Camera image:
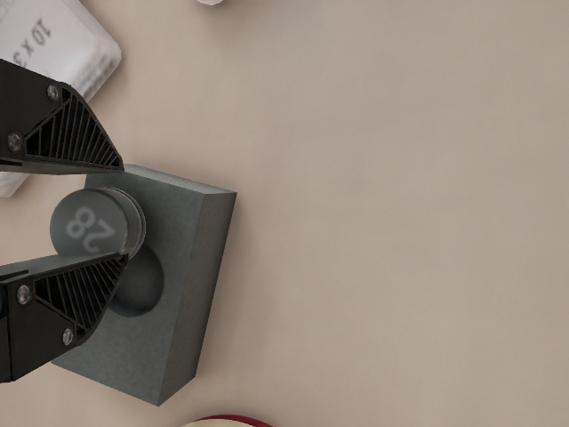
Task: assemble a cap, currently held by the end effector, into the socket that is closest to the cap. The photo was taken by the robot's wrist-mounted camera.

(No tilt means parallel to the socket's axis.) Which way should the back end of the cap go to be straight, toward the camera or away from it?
Away from the camera, by 12.1°.
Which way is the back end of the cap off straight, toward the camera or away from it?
Toward the camera, by 12.1°.
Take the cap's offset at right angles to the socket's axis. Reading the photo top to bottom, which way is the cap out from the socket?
Toward the top
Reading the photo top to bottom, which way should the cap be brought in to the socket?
Toward the bottom
